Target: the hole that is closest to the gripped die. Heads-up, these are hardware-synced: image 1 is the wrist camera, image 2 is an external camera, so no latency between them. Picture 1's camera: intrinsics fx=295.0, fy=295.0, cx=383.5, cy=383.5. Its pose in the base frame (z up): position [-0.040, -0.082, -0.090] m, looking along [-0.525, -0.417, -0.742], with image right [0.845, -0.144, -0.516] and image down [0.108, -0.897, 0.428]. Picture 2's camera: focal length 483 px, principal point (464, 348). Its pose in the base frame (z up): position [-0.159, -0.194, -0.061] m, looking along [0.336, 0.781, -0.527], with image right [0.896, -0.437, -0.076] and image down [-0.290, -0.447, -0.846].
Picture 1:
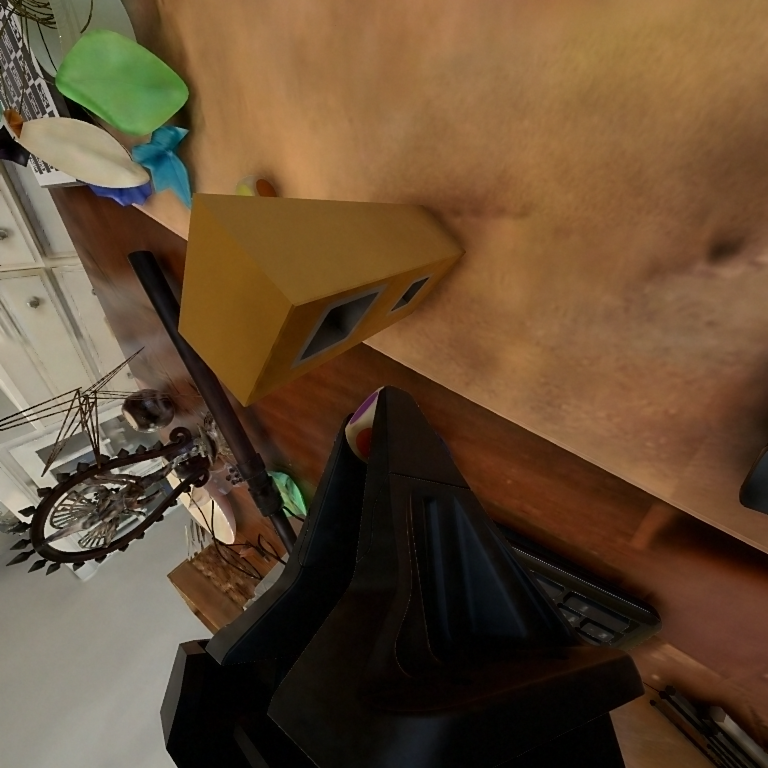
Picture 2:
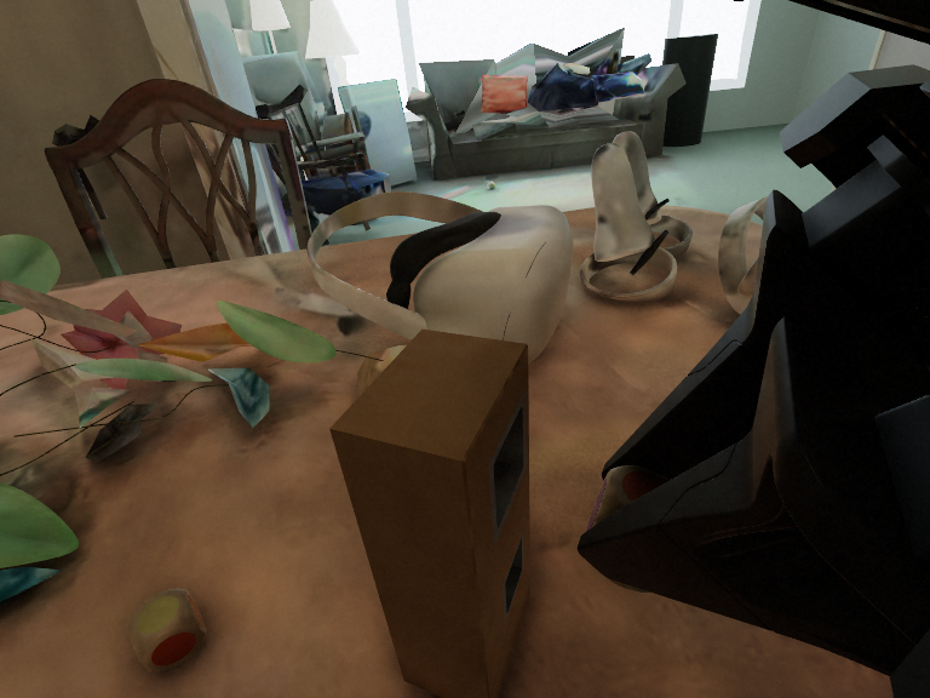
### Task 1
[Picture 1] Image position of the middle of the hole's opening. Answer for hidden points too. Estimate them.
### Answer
(339, 326)

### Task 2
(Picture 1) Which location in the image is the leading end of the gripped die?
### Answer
(363, 407)

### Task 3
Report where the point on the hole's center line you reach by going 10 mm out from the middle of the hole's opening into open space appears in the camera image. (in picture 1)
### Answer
(358, 347)

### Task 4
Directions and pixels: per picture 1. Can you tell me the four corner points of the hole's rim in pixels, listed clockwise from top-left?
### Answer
(330, 309), (380, 290), (346, 337), (298, 361)

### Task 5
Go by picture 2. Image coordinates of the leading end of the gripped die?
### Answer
(595, 507)

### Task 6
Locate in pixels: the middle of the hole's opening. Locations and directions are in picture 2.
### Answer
(510, 466)

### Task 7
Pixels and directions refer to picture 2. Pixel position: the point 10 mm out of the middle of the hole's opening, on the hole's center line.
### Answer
(543, 474)

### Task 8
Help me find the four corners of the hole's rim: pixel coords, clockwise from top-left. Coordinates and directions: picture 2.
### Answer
(522, 403), (523, 467), (497, 531), (493, 464)

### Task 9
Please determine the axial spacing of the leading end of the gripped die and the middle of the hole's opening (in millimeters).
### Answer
26

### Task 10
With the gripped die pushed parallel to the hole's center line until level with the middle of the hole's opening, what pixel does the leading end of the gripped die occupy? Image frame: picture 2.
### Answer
(495, 482)

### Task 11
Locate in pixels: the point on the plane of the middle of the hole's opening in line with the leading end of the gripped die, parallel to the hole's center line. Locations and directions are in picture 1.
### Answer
(314, 352)

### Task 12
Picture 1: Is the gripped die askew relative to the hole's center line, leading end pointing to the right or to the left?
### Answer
Left

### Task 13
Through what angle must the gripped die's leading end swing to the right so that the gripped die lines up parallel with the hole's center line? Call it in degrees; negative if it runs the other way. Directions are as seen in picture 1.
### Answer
7

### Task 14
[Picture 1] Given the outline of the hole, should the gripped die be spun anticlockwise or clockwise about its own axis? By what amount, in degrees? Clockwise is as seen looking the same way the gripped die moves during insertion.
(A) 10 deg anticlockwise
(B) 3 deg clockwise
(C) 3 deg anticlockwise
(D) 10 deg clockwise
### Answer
A

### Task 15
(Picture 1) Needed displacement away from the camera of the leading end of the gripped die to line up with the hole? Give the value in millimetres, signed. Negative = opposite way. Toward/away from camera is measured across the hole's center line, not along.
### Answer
-4

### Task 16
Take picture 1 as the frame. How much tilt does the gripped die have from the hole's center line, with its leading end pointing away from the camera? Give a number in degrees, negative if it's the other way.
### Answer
-10

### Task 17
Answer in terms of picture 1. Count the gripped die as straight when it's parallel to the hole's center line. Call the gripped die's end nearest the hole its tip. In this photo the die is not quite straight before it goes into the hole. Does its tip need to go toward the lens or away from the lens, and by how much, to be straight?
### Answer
Away from the lens, 10°
